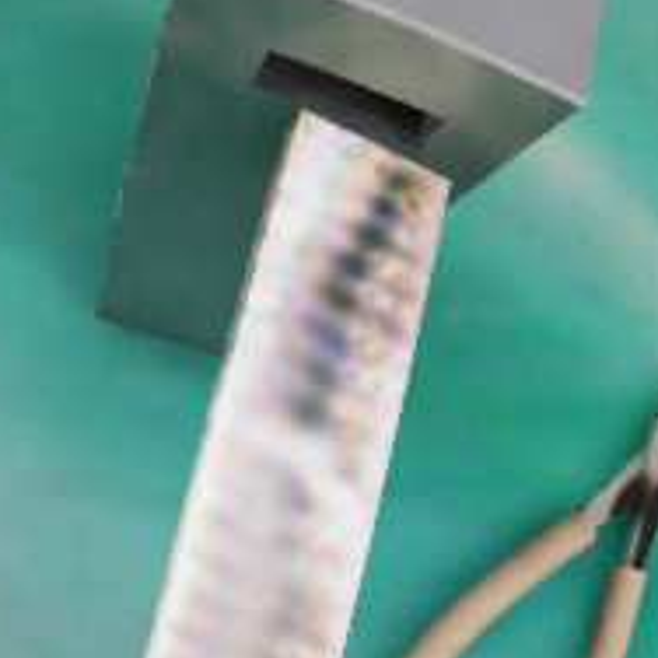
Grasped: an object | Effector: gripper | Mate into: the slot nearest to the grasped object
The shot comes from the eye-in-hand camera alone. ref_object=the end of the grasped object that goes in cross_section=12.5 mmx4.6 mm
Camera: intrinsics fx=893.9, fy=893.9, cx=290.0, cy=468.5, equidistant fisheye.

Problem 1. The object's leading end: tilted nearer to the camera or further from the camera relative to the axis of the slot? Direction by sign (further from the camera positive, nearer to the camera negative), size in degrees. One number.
-4
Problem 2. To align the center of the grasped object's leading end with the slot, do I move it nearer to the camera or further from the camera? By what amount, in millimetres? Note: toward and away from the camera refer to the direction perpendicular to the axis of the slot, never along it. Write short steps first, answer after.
Leading end at x=369, y=146, slot at x=347, y=101
Gap along the axis ≈ 1.4 mm
Pushed straight in, it lands at x=374, y=130
Its miss has a component of 21.3 px further from the camera
Scale that way ≈ 6.7 px/mm
Offset = 21.3 / 6.7 = 3.2 mm
Answer: nearer, 3.2 mm
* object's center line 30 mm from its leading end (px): x=266, y=543
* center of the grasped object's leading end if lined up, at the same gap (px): x=342, y=117
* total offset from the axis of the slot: 4.0 mm
